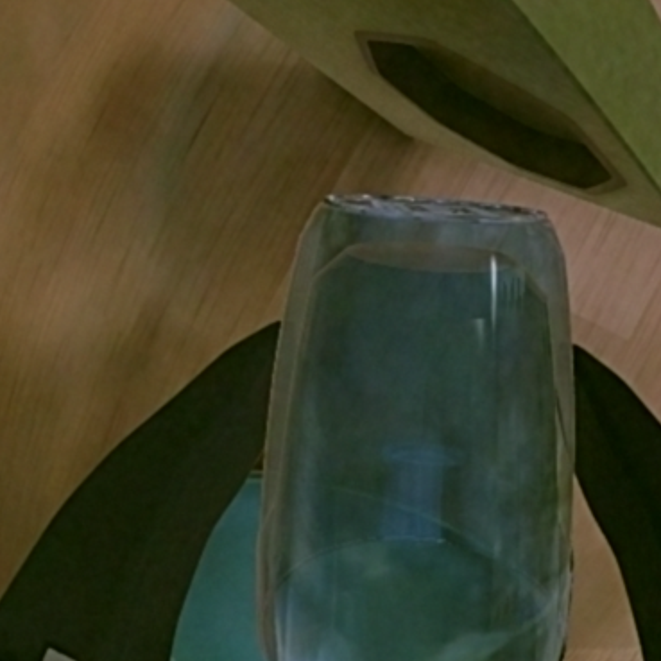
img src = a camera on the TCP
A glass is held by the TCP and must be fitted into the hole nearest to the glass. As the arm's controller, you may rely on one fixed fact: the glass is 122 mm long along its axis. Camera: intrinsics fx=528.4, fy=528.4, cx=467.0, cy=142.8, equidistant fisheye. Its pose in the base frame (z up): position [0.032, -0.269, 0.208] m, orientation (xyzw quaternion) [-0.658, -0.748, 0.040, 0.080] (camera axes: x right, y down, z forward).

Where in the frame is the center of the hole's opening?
[484, 120]
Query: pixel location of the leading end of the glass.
[434, 203]
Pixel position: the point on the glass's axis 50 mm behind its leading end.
[422, 420]
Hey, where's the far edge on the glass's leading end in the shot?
[433, 196]
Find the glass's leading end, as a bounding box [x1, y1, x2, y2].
[319, 193, 548, 216]
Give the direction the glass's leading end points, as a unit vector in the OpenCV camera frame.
[0.07, -1.00, 0.05]
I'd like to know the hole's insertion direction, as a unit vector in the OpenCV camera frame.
[0.49, -0.85, 0.18]
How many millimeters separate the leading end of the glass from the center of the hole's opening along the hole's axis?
20.6 mm
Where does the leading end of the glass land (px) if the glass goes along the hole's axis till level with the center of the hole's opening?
[482, 120]
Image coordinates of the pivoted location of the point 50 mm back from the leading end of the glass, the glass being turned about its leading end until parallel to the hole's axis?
[320, 400]
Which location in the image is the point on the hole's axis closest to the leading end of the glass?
[436, 204]
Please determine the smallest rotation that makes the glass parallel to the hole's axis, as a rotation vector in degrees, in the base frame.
[-3, -7, -26]
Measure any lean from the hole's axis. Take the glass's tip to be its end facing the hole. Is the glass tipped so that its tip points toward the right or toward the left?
Its tip points toward the left.
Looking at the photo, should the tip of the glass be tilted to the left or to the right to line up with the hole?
To the right.
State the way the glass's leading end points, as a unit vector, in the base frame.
[-0.99, -0.06, 0.12]
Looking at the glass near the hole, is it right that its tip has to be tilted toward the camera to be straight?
No
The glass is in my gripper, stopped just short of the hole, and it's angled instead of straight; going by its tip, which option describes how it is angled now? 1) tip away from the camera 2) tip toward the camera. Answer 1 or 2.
2
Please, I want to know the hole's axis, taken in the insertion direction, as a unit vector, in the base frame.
[-0.92, 0.38, 0.00]
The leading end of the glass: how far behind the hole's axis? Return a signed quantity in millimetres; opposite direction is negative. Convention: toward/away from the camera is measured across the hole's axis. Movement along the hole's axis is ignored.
0.6
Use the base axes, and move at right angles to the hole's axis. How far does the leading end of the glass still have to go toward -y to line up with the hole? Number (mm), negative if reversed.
-0.4
